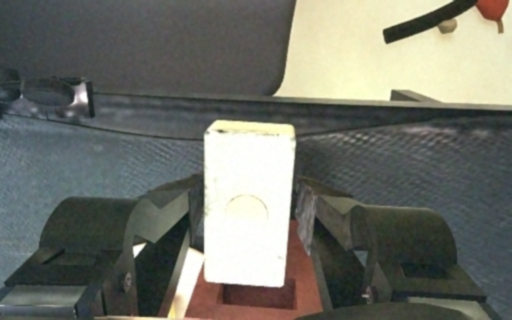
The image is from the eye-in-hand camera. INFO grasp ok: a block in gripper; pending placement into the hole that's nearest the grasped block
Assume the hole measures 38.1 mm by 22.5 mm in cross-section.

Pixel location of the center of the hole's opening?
(257, 290)

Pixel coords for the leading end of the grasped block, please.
(246, 271)

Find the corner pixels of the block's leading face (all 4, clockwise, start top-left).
(213, 256), (283, 261), (283, 288), (204, 282)

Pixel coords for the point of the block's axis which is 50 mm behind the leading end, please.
(248, 172)

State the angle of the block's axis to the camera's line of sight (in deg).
55 deg

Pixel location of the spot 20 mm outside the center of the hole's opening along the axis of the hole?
(259, 256)

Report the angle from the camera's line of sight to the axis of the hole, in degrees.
50 deg

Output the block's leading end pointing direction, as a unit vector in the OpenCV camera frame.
[-0.03, 0.95, 0.30]

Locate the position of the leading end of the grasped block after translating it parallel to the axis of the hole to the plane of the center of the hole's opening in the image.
(245, 292)

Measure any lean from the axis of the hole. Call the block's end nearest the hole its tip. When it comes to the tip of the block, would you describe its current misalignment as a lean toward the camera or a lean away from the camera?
Toward

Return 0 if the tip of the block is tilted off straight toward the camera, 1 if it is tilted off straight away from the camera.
0

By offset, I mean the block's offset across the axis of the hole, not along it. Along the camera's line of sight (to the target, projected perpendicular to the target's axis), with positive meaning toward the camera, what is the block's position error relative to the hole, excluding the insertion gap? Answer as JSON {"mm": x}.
{"mm": 1.9}

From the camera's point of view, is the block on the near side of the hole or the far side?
The near side.

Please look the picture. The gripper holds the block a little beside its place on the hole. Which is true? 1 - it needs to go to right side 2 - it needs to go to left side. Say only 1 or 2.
1

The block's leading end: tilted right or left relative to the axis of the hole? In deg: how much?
0 deg

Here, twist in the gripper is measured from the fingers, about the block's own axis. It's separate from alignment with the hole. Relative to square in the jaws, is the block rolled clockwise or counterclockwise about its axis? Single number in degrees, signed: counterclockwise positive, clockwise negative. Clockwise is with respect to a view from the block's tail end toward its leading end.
-4
